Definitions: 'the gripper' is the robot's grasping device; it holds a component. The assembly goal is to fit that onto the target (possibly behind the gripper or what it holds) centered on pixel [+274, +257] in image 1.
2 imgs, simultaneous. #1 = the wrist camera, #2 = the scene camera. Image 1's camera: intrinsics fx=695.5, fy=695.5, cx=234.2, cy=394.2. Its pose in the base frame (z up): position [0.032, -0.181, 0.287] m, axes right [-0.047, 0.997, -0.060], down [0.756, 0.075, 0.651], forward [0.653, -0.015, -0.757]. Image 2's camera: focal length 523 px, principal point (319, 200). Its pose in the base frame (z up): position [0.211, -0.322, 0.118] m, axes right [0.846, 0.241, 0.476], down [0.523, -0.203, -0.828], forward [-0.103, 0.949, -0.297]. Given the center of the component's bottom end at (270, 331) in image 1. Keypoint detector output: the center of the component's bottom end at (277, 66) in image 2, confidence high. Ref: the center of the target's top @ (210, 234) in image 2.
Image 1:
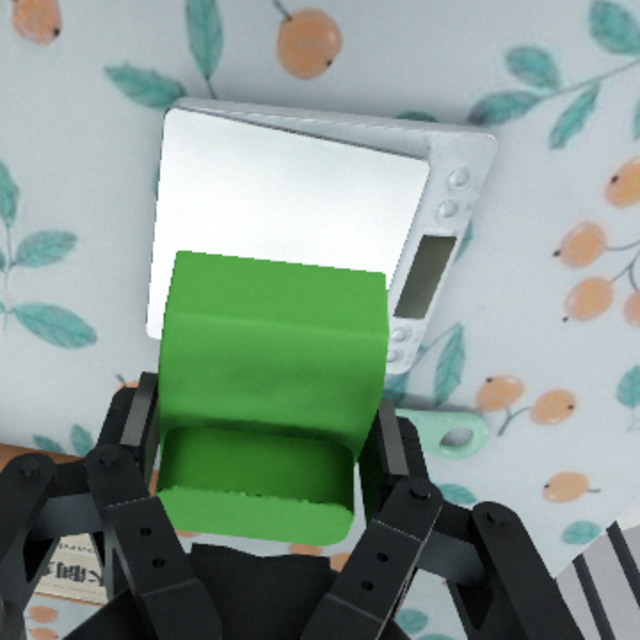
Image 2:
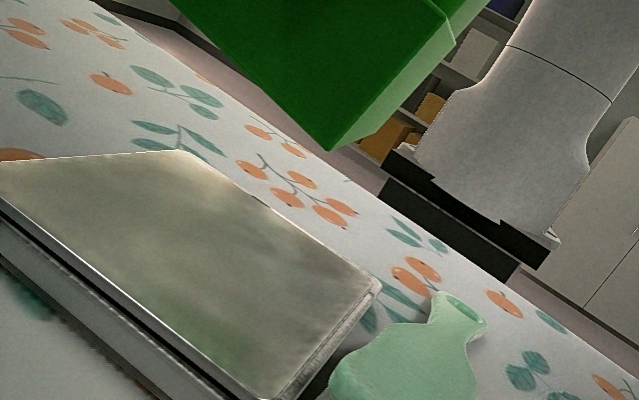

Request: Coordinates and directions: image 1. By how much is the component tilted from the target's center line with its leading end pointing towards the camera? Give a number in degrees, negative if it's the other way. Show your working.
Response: If it were straight, the component would be seen about 35° from end-on
It's seen about 48° from end-on
Its tail end leans 48 - 35 = 13° farther from the camera, so its leading end points closer to the camera
Answer: 13
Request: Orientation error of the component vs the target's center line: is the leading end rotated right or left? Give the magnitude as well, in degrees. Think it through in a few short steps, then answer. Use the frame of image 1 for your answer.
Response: Leading end at (270, 331)
50 mm back along its center line: (259, 461)
If it were straight, that would be at (266, 437)
The difference has a component of 5.5 px left
At about 3.57 px/mm, that's 5.5 / 3.57 = 1.5 mm
Its tail end leans asin(1.5 / 50) = 2° that way, so its leading end points right
Answer: 2 degrees right
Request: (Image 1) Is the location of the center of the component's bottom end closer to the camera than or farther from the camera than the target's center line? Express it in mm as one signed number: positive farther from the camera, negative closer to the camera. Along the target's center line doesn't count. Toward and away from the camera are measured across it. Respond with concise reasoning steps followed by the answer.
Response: Image 1: leading end at (270, 331), target at (274, 257)
Image 2: leading end at (277, 66), target at (210, 234)
Let g be the gap along the axis, d the offset away from image 1's camera, and s the offset to the right in image 1
s ≈ -0.6 mm
In image 1 it looks 24.0 mm out along the axis: 0.49 g + 0.87 d = 24.0
In image 2 it looks 51.5 mm out along the axis: 0.9 g - 0.1 d + 0.43 s = 51.5
Solving: g = 57.0 mm, d = -4.5 mm
Answer: -4.5
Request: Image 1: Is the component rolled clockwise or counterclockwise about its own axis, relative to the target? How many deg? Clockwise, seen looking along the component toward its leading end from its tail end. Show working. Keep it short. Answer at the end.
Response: Across its leading end, its midline runs from (176, 321) to (363, 342)
Matched to the target, that would run from (176, 316) to (362, 346)
So it's rolled about 4° counterclockwise
Answer: 4 degrees counterclockwise
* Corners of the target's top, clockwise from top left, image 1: (163, 105), (438, 155), (359, 374), (143, 339)
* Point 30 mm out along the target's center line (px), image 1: (273, 298)
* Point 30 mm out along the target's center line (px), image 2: (251, 155)
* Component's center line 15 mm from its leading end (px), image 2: (310, 25)
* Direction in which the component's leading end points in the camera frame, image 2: [-0.64, 0.69, 0.33]
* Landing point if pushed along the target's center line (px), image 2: (197, 227)
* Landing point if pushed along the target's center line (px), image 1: (273, 246)
